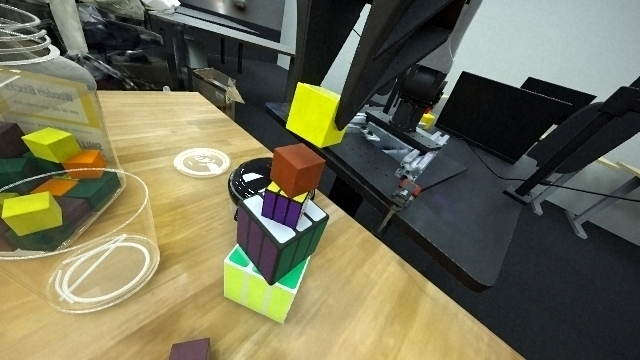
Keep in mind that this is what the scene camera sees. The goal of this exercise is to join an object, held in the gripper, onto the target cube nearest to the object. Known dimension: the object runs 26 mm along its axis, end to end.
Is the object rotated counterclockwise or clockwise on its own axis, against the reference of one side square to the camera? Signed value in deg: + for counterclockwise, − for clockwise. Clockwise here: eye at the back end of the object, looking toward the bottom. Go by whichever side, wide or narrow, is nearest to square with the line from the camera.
-27.8
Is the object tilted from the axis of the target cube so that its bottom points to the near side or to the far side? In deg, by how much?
5.7° to the near side
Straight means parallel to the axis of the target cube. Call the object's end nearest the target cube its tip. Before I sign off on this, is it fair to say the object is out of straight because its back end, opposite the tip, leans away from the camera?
Yes
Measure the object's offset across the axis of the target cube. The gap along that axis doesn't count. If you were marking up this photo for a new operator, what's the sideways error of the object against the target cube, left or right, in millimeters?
Right, 5 mm
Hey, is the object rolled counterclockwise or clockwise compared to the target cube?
Counterclockwise
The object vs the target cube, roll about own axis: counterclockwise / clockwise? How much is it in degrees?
11.2° counterclockwise
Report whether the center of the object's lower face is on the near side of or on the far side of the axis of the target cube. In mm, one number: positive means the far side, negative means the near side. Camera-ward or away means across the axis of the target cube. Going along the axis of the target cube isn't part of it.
-5
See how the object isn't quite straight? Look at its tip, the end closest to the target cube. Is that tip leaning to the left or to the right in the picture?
Left
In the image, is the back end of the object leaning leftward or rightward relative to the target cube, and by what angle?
Rightward, 3.8°
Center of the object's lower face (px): (314, 135)
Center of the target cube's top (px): (300, 154)
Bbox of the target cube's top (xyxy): [273, 142, 326, 169]
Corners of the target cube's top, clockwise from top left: (273, 147), (302, 142), (326, 160), (298, 169)
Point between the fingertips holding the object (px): (318, 116)
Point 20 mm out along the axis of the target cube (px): (307, 127)
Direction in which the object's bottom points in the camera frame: [-0.34, 0.81, 0.47]
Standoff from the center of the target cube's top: 18 mm
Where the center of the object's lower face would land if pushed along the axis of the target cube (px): (307, 160)
